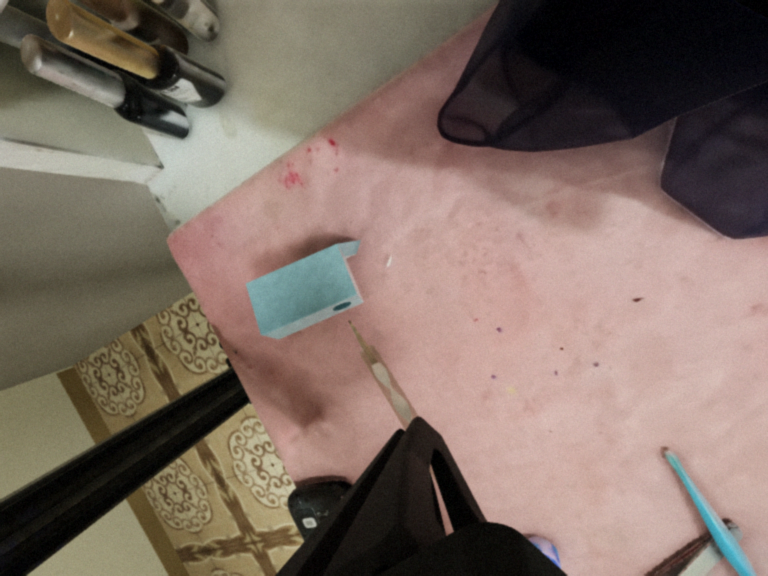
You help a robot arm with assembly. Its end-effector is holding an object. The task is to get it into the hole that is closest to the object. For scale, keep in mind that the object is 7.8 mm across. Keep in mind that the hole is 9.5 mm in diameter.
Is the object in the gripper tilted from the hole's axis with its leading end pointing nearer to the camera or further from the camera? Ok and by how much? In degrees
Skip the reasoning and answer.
Further, 10°

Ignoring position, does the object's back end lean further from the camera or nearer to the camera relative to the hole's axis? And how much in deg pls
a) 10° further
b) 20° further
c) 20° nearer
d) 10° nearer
d

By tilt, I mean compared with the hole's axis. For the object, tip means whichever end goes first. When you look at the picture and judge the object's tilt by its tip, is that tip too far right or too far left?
The tip is too far left.
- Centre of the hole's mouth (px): (342, 306)
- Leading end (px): (349, 320)
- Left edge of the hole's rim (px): (332, 309)
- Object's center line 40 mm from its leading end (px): (393, 393)
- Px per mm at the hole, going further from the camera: 0.6
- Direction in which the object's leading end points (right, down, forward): [-0.53, -0.74, 0.41]
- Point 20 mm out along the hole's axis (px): (356, 344)
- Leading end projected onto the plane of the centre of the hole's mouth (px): (343, 305)
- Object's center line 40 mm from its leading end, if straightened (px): (380, 401)
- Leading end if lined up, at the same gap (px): (347, 321)
